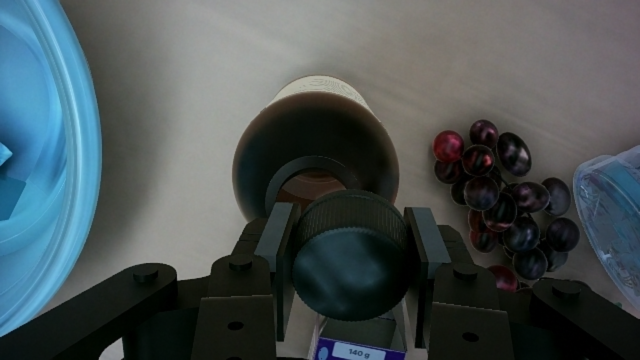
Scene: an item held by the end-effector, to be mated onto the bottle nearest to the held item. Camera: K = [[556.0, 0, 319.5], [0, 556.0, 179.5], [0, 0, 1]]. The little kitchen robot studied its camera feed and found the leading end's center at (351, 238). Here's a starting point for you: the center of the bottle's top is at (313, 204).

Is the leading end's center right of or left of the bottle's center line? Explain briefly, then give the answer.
Leading end at (351, 238), bottle at (313, 204)
Gap along the axis ≈ 30.9 mm
Pushed straight on, it lands at (346, 204)
Its miss has a component of 32.9 px right
Scale that way ≈ 3.06 px/mm
Offset = 32.9 / 3.06 = 10.8 mm
Answer: right
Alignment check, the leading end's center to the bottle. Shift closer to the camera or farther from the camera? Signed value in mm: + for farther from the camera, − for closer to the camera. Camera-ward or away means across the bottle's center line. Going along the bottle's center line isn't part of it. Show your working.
Leading end at (351, 238), bottle at (313, 204)
Gap along the axis ≈ 30.9 mm
Pushed straight on, it lands at (346, 204)
Its miss has a component of 2.0 px farther from the camera
Scale that way ≈ 2.93 px/mm
Offset = 2.0 / 2.93 = 0.7 mm
Answer: -0.7
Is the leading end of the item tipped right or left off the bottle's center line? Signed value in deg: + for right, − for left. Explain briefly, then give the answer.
Leading end at (351, 238)
10 mm back along its center line: (350, 259)
If it were straight, that would be at (353, 251)
The difference has a component of 2.6 px left
At about 3.9 px/mm, that's 2.6 / 3.9 = 0.7 mm
Its tail end leans asin(0.7 / 10) = 4° that way, so its leading end points right
Answer: 4
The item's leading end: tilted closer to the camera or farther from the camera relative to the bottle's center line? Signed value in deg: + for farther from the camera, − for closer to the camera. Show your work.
If it were straight, the item would be seen about 21° from end-on
It's seen about 34° from end-on
Its tail end leans 34 - 21 = 13° farther from the camera, so its leading end points closer to the camera
Answer: -13
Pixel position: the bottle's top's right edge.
(363, 202)
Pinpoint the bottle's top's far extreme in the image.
(316, 250)
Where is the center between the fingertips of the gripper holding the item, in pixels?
(350, 245)
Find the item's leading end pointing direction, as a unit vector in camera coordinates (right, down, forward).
[0.06, -0.47, 0.88]
